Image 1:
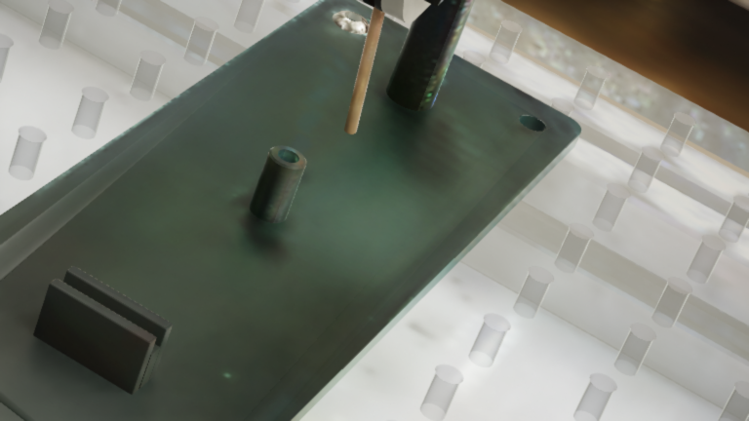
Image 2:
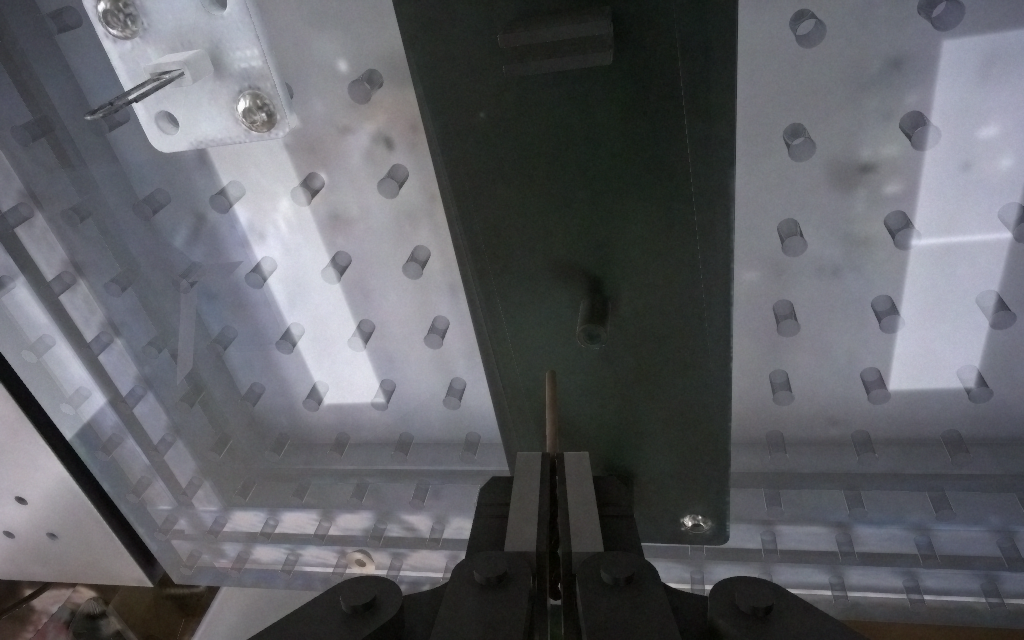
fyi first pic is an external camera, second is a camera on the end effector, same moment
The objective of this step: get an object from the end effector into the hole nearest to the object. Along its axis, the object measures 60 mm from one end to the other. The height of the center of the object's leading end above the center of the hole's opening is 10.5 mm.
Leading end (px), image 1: [350, 131]
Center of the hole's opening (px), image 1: [288, 156]
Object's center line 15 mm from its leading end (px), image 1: [366, 64]
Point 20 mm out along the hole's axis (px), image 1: [318, 73]
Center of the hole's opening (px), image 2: [592, 337]
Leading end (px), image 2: [551, 373]
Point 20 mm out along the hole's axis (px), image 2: [586, 390]
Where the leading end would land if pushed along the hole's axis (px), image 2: [556, 346]
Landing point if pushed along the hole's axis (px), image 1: [333, 174]

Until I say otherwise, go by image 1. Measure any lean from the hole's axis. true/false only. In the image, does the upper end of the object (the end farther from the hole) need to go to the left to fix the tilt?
false

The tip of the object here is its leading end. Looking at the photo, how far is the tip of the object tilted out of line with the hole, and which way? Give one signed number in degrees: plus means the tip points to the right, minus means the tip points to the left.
7°

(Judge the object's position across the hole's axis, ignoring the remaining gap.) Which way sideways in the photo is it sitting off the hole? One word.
right

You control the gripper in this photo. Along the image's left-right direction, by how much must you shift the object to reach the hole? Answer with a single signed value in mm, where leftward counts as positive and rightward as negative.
+9.8 mm

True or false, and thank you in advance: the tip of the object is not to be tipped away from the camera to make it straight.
False

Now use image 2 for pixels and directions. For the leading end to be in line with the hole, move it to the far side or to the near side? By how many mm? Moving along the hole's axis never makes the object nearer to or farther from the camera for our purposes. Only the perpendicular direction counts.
4.6 mm to the near side

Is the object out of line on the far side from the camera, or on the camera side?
On the far side from the camera, 4.6 mm.

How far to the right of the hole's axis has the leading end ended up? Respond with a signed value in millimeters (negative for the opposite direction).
-8.6
